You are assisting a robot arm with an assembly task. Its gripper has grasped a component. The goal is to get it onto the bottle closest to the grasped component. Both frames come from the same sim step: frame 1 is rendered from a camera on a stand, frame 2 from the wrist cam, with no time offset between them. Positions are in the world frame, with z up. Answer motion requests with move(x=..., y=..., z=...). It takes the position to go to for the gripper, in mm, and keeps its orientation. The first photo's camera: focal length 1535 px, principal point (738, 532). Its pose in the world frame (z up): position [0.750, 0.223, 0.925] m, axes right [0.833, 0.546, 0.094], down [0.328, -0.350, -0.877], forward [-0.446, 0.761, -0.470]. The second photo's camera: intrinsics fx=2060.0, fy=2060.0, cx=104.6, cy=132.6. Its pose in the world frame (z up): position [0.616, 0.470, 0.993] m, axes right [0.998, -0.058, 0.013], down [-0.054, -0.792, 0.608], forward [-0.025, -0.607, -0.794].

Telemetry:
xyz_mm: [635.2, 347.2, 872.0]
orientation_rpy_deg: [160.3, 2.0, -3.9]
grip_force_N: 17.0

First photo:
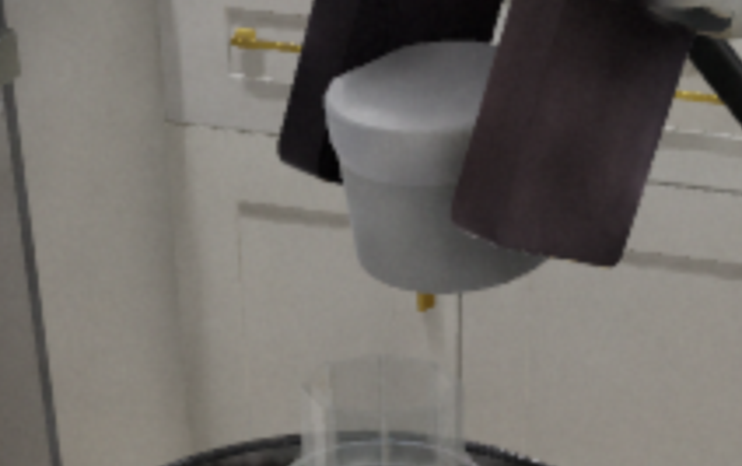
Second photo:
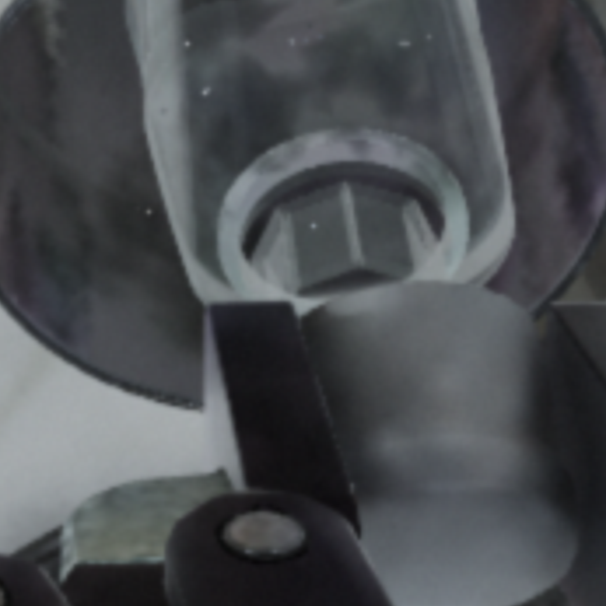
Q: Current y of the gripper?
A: 347.2

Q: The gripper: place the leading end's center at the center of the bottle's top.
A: move(x=633.4, y=336.7, z=857.2)
